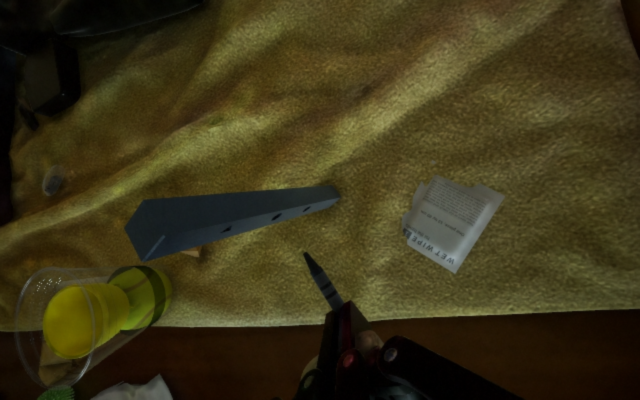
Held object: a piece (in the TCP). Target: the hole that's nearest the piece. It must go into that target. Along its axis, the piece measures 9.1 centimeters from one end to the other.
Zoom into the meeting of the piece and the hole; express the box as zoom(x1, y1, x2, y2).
zoom(200, 170, 340, 310)
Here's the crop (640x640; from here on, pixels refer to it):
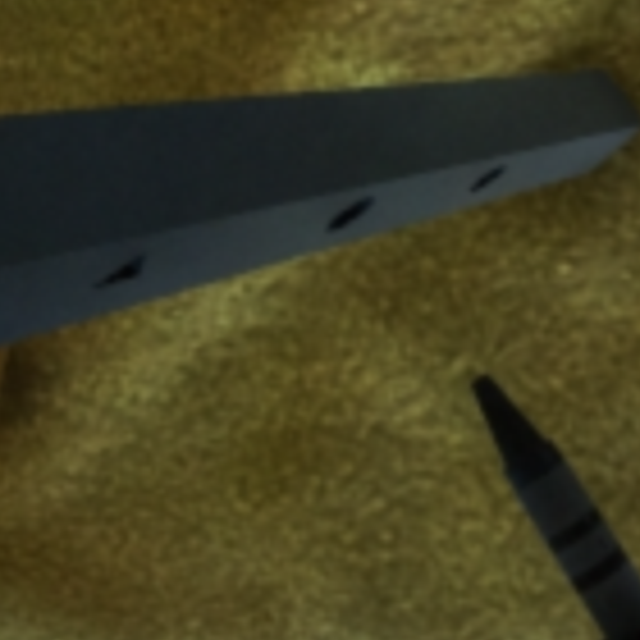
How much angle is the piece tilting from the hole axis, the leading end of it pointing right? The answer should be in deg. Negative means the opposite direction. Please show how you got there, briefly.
Leading end at (476, 375)
30 mm back along its center line: (605, 579)
If it were straight, that would be at (614, 575)
The difference has a component of 9.3 px left
At about 8.14 px/mm, that's 9.3 / 8.14 = 1.1 mm
Its back end leans asin(1.1 / 30) = 2° that way, so its leading end points right
=> 2
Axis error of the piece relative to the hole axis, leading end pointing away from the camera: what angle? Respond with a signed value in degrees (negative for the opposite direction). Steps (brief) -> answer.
If it were straight, the piece would be seen about 87° from end-on
It's seen about 90° from end-on
Its back end leans 90 - 87 = 3° farther from the camera, so its leading end points closer to the camera
=> -3
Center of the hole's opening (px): (350, 214)
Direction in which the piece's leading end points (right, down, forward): [-0.55, -0.82, 0.15]
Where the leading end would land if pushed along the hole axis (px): (358, 203)
